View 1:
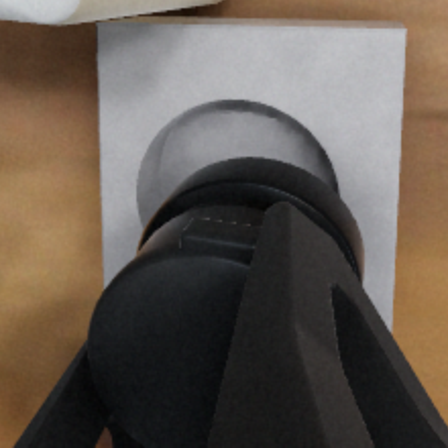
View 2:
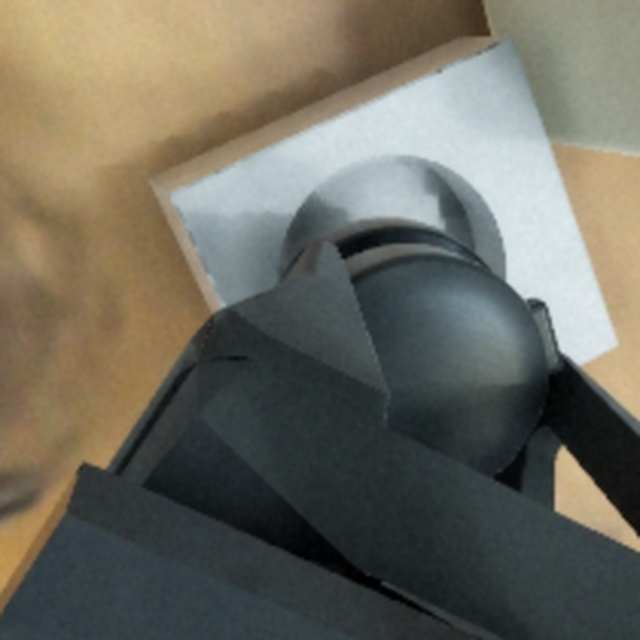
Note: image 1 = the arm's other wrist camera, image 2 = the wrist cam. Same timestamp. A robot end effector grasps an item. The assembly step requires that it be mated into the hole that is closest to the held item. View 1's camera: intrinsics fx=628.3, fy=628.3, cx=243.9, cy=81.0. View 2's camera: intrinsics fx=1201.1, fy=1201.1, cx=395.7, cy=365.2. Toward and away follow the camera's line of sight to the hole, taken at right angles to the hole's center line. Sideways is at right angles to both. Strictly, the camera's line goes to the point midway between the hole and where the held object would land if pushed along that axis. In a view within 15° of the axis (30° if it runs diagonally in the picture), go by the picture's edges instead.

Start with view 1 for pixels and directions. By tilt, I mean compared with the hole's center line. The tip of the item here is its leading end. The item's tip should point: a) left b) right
b
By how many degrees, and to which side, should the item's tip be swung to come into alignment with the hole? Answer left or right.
4.0 degrees, right
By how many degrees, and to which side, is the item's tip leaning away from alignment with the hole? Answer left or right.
4.0 degrees, left
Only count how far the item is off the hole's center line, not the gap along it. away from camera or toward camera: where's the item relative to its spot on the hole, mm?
away from camera, 5 mm
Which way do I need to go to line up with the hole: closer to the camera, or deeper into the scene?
Closer to the camera.
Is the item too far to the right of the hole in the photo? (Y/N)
Y
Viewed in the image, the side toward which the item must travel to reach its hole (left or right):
Left
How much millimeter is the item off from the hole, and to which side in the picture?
10 mm to the right
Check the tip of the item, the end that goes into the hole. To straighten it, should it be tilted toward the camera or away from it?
Away from it
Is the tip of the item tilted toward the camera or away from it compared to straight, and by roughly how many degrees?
Toward the camera, 5.4°
